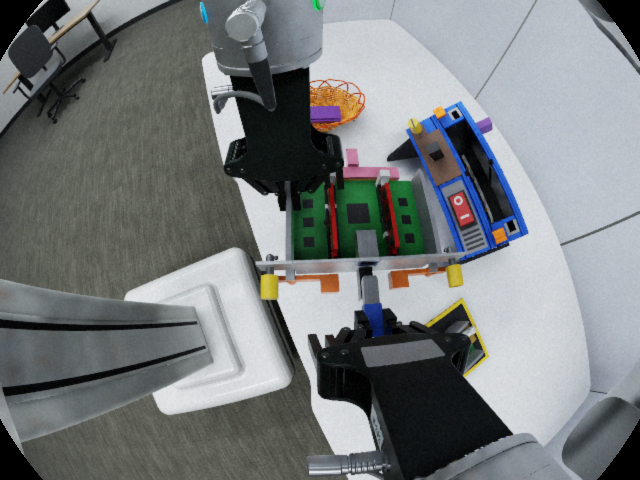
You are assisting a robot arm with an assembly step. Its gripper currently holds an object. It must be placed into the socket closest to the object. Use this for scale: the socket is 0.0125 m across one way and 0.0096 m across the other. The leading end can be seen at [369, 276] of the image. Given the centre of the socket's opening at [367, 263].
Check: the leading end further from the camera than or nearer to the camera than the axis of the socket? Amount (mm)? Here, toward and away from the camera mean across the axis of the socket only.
Hard to tell from this view: somewhere between 11.0 mm nearer and 4.0 mm further. A closer look or another angle would help.
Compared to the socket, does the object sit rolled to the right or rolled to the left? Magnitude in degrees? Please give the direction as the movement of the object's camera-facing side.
Can't tell exactly from this view: somewhere between 5.0° left and 27.0° right. I'd look again from closer, or from another side.
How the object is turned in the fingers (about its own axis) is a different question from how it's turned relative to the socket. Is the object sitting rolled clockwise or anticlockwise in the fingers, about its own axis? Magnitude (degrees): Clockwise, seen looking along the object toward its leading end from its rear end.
Unclear from this view: probably between 29.0° clockwise and 4.0° anticlockwise. A closer look or another angle would help.
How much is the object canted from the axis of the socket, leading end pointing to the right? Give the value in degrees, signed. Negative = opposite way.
-0.2
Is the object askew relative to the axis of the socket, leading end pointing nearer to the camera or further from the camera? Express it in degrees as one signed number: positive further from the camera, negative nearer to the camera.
+1.4
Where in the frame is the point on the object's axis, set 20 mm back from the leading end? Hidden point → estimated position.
[371, 300]
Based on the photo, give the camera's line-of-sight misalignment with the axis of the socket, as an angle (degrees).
75.8
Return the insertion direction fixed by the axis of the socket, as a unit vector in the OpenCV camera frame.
[-0.04, -0.94, 0.35]
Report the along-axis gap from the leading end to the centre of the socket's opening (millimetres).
11.7
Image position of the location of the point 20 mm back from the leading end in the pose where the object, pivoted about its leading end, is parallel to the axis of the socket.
[370, 300]
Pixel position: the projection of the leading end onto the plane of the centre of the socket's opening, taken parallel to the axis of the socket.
[367, 262]
